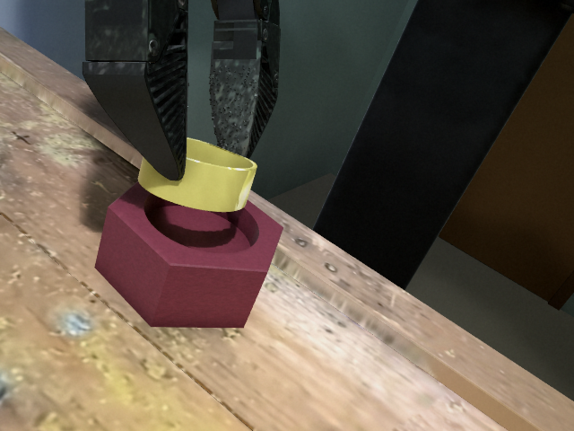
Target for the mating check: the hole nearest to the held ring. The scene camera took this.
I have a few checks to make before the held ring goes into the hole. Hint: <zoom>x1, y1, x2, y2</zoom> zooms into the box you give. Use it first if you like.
<zoom>30, 100, 260, 330</zoom>
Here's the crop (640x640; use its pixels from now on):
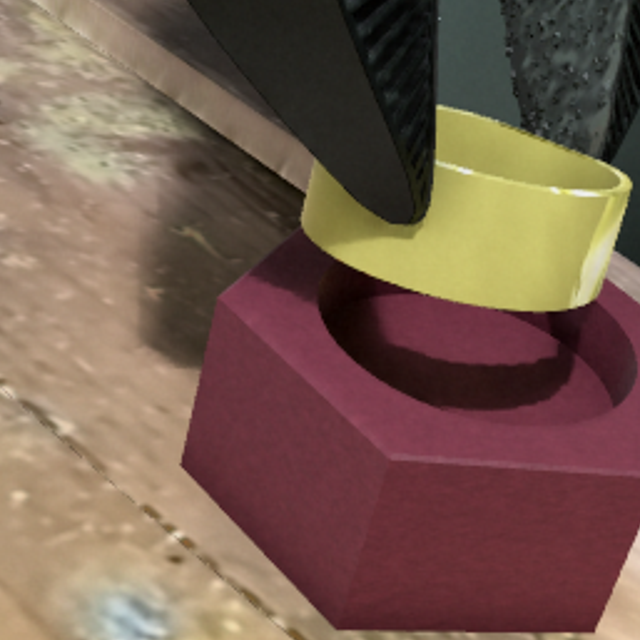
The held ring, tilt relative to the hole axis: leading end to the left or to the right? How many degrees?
Right, 2.5 degrees
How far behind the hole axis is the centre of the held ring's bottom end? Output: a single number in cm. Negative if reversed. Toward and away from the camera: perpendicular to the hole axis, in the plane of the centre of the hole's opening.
0.3
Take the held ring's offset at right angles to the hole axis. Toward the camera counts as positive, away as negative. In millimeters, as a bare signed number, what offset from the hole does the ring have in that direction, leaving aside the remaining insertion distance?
-3
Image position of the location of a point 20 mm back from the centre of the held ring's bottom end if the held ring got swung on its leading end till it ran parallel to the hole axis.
[486, 152]
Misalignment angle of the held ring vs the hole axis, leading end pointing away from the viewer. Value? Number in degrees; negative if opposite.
-11.6
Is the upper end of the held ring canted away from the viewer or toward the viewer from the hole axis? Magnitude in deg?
Away, 11.6 degrees
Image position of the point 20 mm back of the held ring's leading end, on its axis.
[483, 144]
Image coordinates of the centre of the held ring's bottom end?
[454, 255]
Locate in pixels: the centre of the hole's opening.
[483, 325]
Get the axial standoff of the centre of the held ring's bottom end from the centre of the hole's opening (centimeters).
1.0 cm
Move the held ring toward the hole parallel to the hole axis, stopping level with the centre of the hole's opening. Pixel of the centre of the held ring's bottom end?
[438, 304]
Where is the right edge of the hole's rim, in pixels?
[638, 374]
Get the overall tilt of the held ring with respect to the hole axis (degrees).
11.8 degrees
